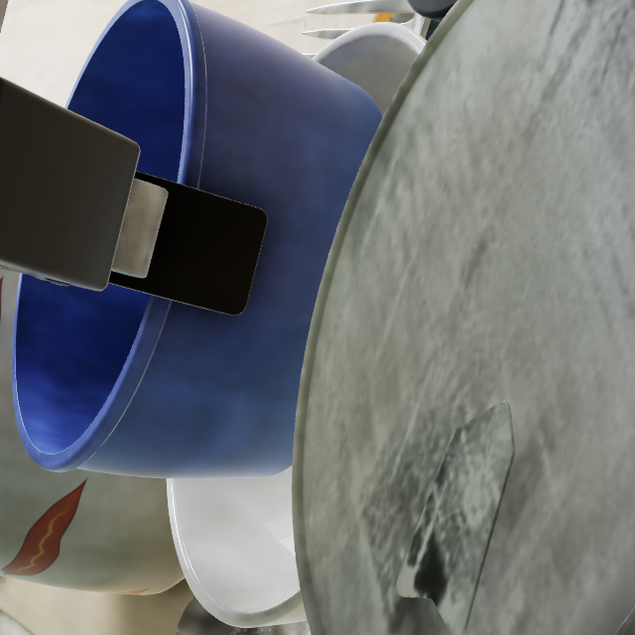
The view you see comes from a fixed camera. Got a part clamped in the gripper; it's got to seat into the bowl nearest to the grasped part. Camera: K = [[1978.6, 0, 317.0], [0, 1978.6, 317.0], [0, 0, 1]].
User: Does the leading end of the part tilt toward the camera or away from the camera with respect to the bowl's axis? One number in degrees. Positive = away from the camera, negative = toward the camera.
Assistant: 0
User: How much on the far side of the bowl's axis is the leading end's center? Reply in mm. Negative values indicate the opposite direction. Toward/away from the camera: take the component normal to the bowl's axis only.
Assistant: -6
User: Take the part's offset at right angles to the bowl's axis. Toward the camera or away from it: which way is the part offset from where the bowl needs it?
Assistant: Toward
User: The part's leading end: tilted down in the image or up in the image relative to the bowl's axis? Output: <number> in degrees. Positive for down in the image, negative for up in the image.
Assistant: -1
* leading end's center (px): (298, 279)
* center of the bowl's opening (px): (298, 318)
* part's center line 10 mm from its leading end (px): (259, 269)
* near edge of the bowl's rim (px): (427, 356)
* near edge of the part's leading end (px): (383, 300)
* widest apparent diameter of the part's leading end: 405 px
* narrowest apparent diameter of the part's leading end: 159 px
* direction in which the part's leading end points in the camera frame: [0.89, 0.22, 0.40]
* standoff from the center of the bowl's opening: 5 mm
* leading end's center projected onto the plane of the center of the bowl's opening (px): (317, 284)
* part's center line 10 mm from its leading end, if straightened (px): (259, 268)
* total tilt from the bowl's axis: 1°
